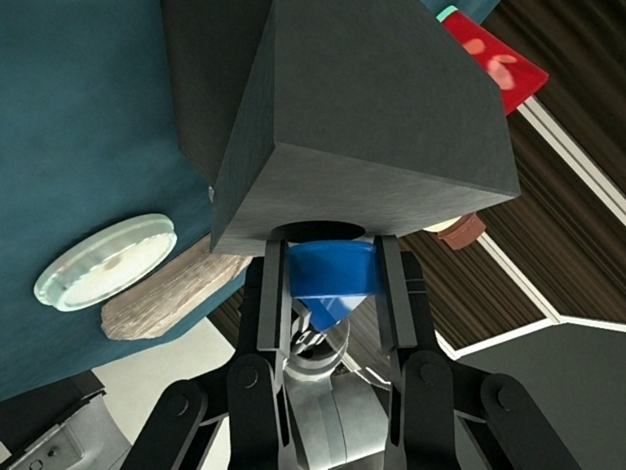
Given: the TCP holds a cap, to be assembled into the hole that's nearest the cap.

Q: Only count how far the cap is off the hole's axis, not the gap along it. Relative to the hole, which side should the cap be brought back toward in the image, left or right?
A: Left

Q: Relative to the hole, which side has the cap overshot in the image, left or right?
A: Right

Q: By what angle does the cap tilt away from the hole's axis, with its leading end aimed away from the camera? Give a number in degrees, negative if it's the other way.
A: 0

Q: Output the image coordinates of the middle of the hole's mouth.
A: (317, 234)

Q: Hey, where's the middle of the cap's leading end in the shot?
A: (331, 247)

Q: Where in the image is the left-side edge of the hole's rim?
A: (270, 235)

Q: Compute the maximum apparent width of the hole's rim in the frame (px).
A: 95 px

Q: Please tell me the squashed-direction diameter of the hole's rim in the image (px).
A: 24 px

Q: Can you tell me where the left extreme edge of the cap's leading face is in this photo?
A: (286, 249)

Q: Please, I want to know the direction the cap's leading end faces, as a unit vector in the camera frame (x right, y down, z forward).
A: [-0.02, -0.97, 0.24]

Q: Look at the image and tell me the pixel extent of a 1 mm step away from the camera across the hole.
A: 0.7

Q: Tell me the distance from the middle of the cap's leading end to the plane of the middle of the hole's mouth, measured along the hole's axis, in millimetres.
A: 4.8 mm

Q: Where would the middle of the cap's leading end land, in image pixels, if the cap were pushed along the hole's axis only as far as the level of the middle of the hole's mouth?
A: (330, 235)

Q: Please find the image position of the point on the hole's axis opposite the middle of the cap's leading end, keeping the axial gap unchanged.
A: (318, 247)

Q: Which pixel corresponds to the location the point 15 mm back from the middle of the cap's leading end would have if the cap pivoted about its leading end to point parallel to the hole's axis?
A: (332, 289)
